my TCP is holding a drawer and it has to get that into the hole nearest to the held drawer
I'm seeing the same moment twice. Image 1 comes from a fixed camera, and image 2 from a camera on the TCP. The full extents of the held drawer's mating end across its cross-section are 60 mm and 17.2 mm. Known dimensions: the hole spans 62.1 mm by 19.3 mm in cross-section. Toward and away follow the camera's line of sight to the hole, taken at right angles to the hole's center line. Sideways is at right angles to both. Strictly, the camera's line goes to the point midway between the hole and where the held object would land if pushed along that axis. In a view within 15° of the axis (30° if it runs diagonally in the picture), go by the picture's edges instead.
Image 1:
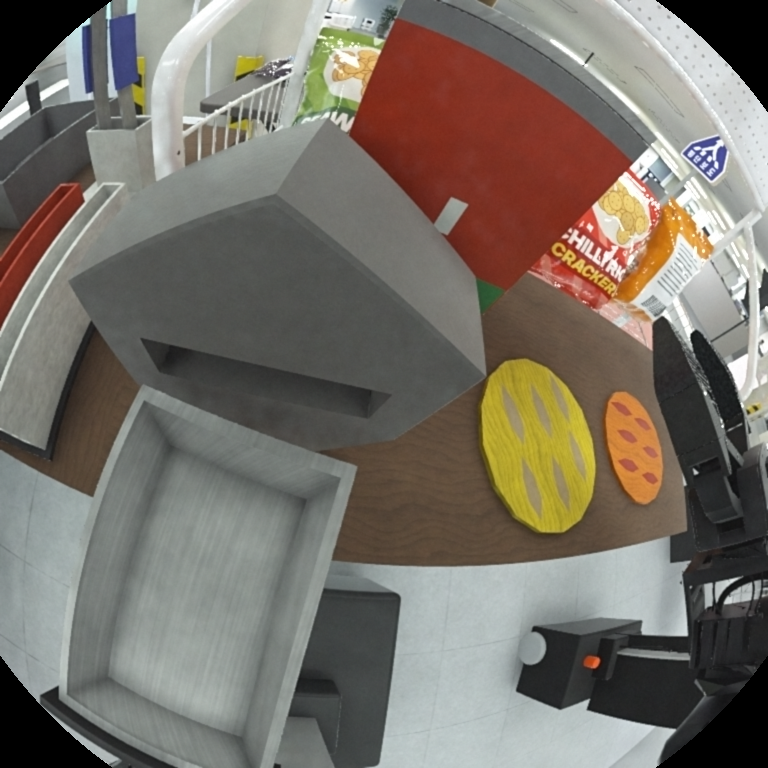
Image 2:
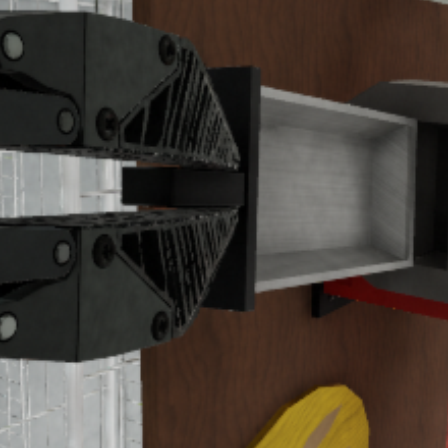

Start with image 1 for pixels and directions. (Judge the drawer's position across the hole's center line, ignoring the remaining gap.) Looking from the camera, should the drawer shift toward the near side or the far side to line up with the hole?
Near side

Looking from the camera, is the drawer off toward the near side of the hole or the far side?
Far side

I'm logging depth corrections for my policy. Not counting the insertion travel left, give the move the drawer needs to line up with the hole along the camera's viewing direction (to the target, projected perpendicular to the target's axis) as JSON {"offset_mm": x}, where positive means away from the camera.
{"offset_mm": -9.6}

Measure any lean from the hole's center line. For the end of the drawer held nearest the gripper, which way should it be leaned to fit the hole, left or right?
right

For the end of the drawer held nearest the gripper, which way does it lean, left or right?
left

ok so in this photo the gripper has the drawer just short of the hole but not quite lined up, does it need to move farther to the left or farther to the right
farther to the right
